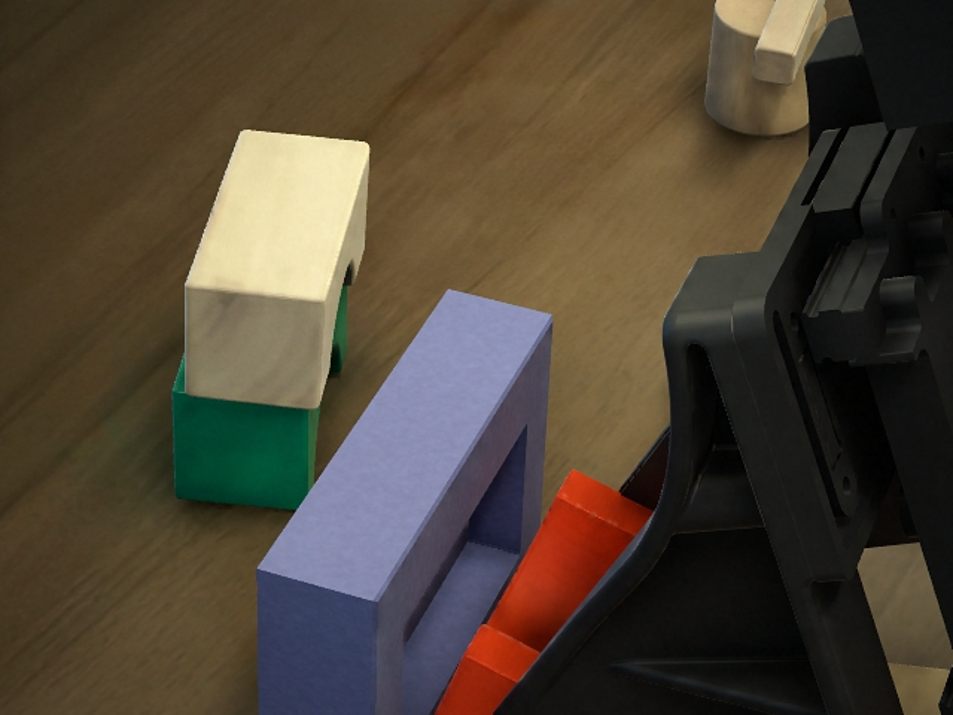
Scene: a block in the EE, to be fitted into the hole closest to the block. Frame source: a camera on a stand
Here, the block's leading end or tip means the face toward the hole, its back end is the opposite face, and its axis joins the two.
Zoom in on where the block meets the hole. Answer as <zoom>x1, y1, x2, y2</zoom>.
<zoom>270, 265, 720, 715</zoom>
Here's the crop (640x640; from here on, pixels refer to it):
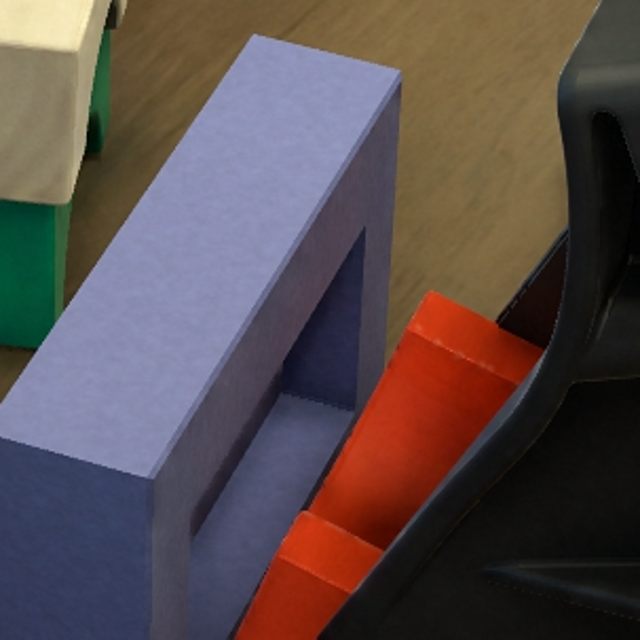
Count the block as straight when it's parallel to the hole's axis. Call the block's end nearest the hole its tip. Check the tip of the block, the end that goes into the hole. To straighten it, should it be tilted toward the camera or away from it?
Away from it
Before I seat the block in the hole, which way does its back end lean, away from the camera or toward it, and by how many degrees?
Away from the camera, by 11 degrees.
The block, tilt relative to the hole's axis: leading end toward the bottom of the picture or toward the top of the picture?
Up
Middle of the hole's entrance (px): (277, 461)
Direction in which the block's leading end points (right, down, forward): [-0.88, -0.47, 0.09]
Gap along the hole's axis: 6 mm
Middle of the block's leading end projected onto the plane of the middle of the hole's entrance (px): (276, 474)
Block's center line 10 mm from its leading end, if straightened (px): (390, 505)
